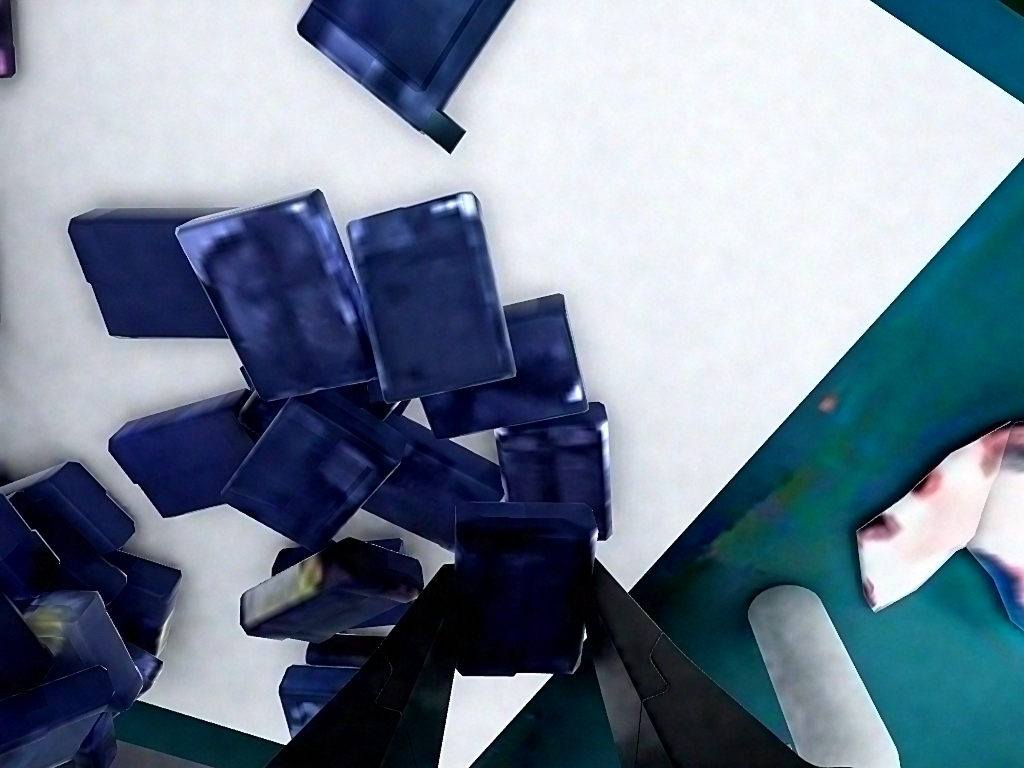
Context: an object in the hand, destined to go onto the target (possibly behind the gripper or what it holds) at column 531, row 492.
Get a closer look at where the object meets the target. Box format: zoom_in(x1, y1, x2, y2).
zoom_in(350, 370, 710, 730)
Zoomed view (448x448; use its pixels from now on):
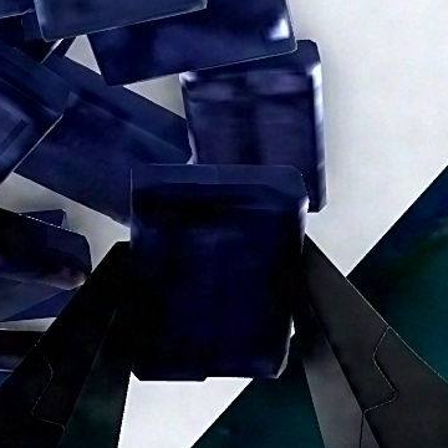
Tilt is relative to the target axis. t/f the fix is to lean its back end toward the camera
false
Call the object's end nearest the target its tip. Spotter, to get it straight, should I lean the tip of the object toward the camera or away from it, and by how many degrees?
Toward the camera, 5°
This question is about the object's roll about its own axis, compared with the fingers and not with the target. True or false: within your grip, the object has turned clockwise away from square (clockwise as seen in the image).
True
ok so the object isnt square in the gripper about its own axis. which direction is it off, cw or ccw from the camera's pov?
cw
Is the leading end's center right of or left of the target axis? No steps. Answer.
left
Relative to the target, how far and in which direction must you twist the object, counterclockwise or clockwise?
Twist it 9° counterclockwise.
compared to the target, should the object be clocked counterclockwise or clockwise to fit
counterclockwise
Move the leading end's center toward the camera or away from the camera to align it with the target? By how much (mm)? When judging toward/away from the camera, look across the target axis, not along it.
toward, 1.9 mm
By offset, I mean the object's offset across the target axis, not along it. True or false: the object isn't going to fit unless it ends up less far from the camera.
True
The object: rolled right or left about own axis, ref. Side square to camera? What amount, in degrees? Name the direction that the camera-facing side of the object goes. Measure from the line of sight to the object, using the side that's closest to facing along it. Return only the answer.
right, 7°
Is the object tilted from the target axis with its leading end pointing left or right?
left
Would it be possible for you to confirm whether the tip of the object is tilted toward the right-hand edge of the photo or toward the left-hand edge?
It is tilted toward the left-hand edge.
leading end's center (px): [208, 251]
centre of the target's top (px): [226, 152]
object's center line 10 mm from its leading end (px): [211, 286]
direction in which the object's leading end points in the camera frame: [-0.05, -0.41, 0.91]
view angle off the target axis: 40°
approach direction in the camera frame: [0.04, -0.49, 0.87]
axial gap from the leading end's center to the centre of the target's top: 30.2 mm
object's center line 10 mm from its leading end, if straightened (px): [206, 289]
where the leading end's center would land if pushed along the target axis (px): [212, 158]
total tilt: 7°
